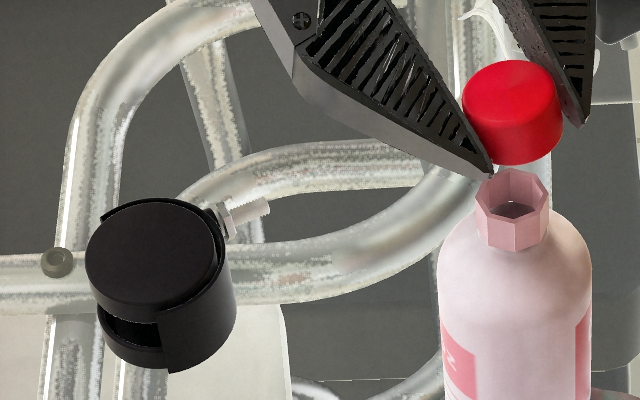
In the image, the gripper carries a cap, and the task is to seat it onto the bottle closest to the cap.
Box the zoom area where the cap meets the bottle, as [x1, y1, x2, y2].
[410, 90, 640, 320]
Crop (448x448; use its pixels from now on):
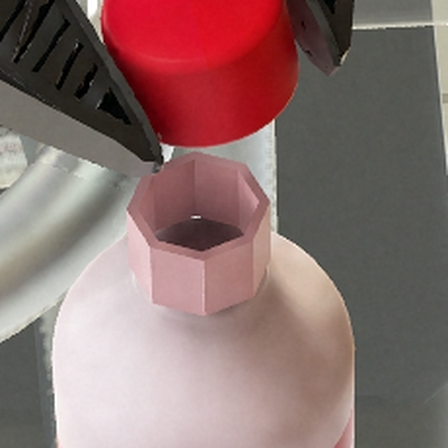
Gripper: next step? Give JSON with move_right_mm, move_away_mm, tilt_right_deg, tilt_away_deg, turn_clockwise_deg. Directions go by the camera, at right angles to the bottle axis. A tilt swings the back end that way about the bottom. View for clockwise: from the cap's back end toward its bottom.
{"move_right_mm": -1.6, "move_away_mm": 1.9, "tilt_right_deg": 7, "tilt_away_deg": -3, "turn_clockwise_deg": 0}
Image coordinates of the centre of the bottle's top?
(199, 205)
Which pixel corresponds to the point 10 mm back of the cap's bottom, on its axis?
(196, 30)
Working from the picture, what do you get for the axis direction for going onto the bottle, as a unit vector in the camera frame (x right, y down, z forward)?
[0.09, 0.64, 0.76]
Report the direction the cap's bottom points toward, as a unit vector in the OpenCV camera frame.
[0.20, 0.67, 0.72]
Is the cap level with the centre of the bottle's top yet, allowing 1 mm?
no
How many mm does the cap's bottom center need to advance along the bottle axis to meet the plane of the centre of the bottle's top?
26.0 mm
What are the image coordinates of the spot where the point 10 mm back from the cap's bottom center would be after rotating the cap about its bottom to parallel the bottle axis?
(205, 32)
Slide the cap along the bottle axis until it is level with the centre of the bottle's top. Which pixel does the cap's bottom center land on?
(212, 215)
